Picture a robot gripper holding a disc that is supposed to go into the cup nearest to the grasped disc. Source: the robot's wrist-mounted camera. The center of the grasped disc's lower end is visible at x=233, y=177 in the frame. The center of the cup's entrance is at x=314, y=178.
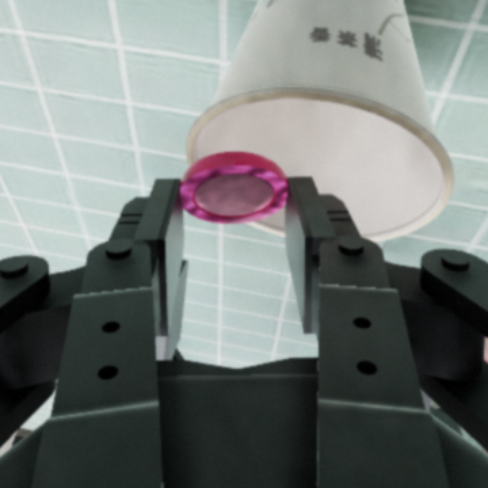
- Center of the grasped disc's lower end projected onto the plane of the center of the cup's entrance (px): x=237, y=161
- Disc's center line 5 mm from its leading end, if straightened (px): x=230, y=193

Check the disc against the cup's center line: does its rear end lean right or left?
Right

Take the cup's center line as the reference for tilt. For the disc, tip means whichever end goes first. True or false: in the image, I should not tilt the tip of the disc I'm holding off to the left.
True

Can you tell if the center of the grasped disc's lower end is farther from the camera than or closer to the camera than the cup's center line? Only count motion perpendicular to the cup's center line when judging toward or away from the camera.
Closer

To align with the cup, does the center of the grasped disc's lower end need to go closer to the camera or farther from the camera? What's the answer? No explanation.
Farther
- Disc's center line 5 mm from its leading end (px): x=234, y=193
